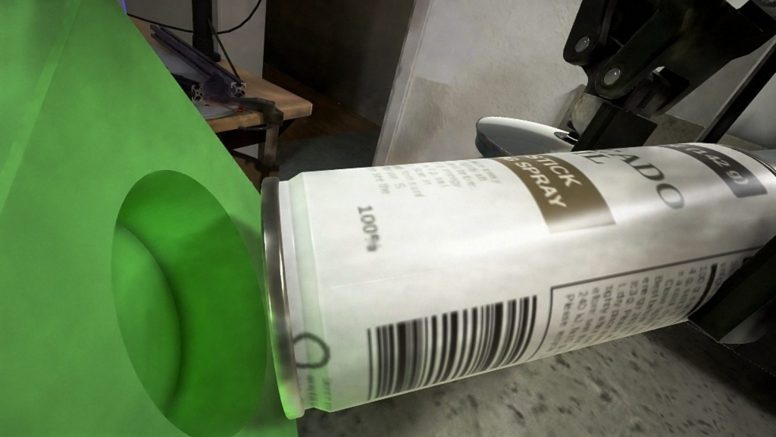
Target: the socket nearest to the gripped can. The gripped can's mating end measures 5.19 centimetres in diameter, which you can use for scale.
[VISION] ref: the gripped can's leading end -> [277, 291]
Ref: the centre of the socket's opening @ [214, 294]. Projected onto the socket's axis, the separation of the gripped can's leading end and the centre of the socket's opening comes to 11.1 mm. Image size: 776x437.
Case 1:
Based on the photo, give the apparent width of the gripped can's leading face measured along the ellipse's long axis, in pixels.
243 px
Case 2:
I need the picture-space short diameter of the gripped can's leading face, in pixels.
20 px
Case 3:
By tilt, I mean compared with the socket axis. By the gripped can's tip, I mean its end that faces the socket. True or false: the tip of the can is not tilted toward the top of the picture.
False
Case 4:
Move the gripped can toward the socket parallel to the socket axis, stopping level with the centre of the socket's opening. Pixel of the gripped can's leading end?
[229, 306]
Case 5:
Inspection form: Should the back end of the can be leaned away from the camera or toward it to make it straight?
The back end should be leaned 12.3° toward the camera.
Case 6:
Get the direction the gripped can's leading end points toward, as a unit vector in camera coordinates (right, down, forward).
[-0.96, 0.11, -0.26]
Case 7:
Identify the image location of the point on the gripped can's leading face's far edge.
[283, 284]
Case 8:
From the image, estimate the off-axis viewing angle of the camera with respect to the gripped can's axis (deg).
85.8°
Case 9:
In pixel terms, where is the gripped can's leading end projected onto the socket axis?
[266, 278]
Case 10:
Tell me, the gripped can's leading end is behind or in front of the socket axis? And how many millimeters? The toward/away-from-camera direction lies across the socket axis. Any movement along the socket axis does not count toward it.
Behind, 5.3 mm
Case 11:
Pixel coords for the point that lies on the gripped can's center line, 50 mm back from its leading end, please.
[477, 259]
